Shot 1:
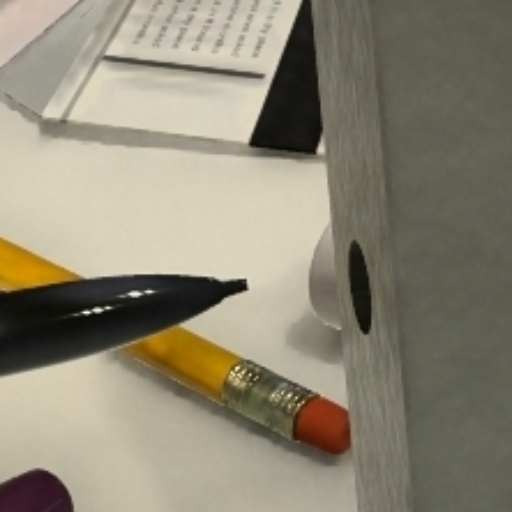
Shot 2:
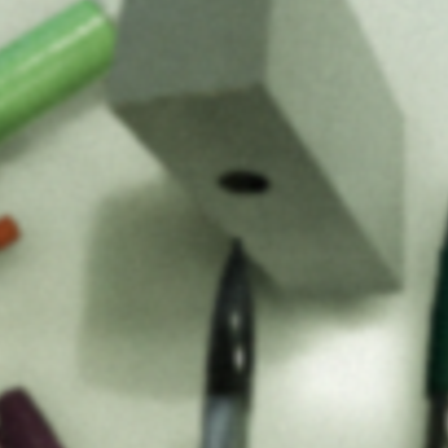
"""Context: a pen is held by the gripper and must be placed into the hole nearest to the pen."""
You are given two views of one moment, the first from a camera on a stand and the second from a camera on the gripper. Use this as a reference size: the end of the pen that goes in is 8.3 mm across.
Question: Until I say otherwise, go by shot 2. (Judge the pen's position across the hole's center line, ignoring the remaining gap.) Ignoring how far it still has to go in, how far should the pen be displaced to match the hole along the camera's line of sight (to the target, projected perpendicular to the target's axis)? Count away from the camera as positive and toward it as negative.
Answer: +1.9 mm

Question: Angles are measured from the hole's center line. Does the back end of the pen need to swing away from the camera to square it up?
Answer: No

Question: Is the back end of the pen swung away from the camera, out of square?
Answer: Yes
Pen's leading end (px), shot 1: x=247, y=284
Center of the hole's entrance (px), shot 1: x=359, y=287
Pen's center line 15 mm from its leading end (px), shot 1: x=101, y=314
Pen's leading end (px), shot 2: x=237, y=238
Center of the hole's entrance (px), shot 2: x=243, y=183
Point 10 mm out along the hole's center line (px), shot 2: x=239, y=234
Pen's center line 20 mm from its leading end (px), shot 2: x=231, y=351
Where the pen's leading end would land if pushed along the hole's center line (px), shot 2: x=242, y=178
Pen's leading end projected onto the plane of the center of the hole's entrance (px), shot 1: x=359, y=269

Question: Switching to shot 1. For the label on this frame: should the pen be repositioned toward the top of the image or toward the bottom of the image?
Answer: Bottom

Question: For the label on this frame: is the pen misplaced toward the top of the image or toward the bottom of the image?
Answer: Top
